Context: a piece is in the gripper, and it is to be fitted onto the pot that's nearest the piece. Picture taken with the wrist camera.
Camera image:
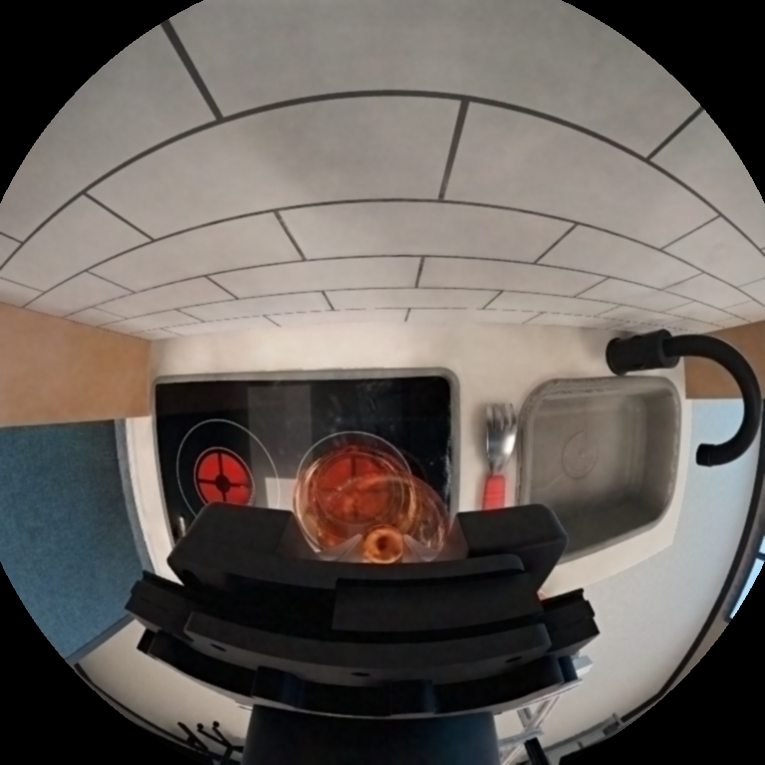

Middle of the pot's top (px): (355,508)
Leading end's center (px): (383,533)
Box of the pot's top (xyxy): [296, 447, 418, 559]
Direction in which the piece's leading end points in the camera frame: [0.02, 0.24, 0.97]
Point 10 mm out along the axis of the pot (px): (354,514)
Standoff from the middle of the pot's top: 19 mm
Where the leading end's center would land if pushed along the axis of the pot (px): (383,521)
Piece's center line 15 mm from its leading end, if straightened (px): (383,545)

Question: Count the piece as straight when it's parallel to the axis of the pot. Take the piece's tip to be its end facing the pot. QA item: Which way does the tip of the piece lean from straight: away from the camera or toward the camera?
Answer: The tip leans 11.3° away from the camera.

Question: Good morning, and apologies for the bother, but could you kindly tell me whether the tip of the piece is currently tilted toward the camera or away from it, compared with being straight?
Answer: Away

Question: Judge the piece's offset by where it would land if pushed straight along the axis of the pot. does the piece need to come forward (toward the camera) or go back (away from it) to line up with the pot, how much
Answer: forward, 8 mm

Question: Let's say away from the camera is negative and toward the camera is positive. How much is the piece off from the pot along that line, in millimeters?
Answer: -8 mm

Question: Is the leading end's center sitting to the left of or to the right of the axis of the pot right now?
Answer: Right

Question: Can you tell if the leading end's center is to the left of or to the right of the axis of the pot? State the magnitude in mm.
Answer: 19 mm right

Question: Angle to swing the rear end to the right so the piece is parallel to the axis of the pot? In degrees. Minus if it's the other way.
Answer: 2.3

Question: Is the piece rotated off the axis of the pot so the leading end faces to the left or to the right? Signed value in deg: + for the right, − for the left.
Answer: 2.3
